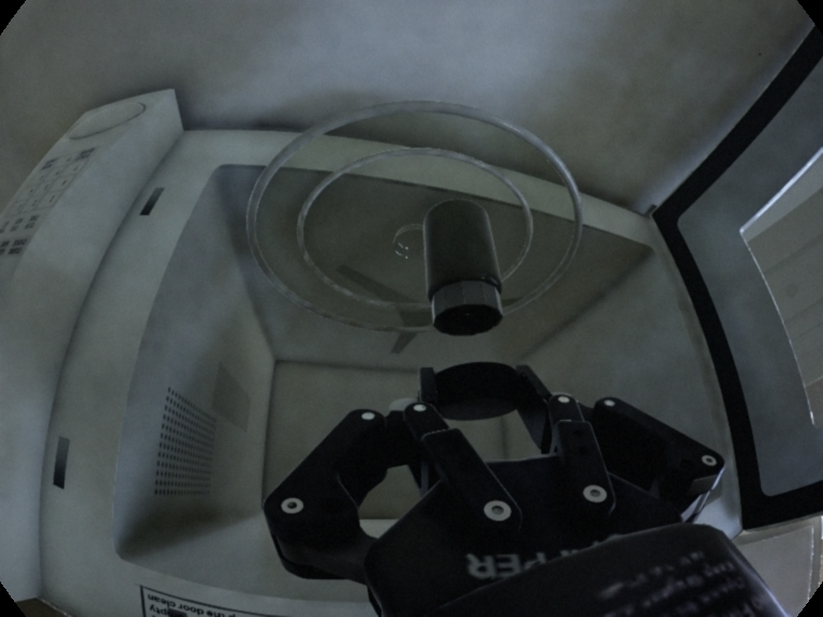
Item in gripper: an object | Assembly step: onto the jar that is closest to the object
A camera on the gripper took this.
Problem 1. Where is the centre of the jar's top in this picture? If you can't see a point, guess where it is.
[468, 321]
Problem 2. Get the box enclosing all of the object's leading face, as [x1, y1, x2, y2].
[431, 360, 517, 391]
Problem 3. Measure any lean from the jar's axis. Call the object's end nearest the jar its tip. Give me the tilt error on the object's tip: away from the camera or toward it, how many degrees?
Away from the camera, 3.1°
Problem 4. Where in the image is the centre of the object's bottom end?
[474, 377]
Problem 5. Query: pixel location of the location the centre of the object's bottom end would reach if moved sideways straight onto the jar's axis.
[473, 376]
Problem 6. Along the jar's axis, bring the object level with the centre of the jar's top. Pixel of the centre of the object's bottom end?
[469, 323]
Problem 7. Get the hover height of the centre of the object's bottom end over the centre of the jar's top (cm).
3.01 cm
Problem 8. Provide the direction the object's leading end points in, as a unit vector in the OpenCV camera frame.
[0.00, -0.84, 0.54]
